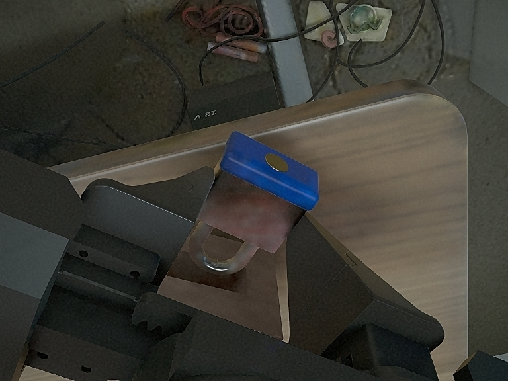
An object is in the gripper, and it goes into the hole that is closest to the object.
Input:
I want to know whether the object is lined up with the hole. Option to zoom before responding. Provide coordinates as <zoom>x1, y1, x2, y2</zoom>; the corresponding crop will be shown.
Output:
<zoom>90, 80, 360, 350</zoom>
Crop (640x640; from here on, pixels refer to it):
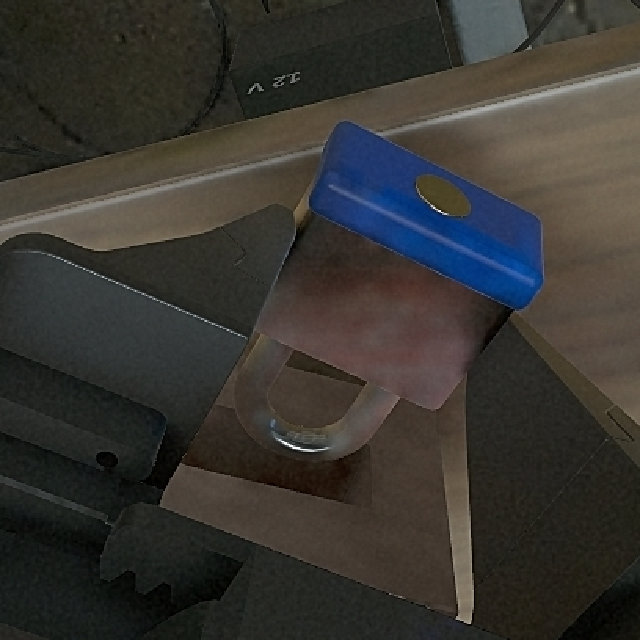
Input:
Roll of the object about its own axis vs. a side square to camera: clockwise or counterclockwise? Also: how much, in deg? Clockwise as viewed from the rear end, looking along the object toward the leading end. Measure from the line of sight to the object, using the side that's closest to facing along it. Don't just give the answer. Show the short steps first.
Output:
Across its leading end, its midline runs from (249, 436) to (305, 460)
Square to the camera, that would run from (251, 431) to (303, 465)
So it's rolled about 14° counterclockwise
So: 14° counterclockwise
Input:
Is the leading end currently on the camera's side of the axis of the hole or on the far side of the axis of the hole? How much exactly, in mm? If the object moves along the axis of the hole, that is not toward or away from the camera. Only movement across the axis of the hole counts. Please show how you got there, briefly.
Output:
Leading end at (277, 448), hole at (278, 452)
Gap along the axis ≈ 4.9 mm
Pushed straight in, it lands at (270, 465)
Its miss has a component of 15.4 px towards the camera
Scale that way ≈ 3.12 px/mm
Offset = 15.4 / 3.12 = 4.9 mm
So: 4.9 mm to the camera's side
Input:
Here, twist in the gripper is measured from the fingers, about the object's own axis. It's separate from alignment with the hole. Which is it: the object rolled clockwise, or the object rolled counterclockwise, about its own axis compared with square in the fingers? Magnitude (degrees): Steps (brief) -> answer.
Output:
Across its leading end, its midline runs from (249, 436) to (305, 460)
Square in the fingers, that would run from (248, 437) to (305, 460)
So it's rolled about 2° clockwise
So: 2° clockwise
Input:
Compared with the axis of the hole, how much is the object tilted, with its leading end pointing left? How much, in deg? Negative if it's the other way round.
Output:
+9
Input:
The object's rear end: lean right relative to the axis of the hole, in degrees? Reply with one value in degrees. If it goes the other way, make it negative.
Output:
+9
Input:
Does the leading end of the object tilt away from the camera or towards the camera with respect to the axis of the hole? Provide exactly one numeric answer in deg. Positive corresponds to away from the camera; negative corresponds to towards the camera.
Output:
+5
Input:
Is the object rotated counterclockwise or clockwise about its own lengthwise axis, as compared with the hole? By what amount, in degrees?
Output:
5° clockwise
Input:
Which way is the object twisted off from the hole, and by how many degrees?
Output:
Clockwise, 5°
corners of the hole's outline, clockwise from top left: (189, 397), (370, 442), (372, 509), (175, 463)
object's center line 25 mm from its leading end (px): (328, 369)
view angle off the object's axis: 46°
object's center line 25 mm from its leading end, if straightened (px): (313, 354)
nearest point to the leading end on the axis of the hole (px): (285, 435)
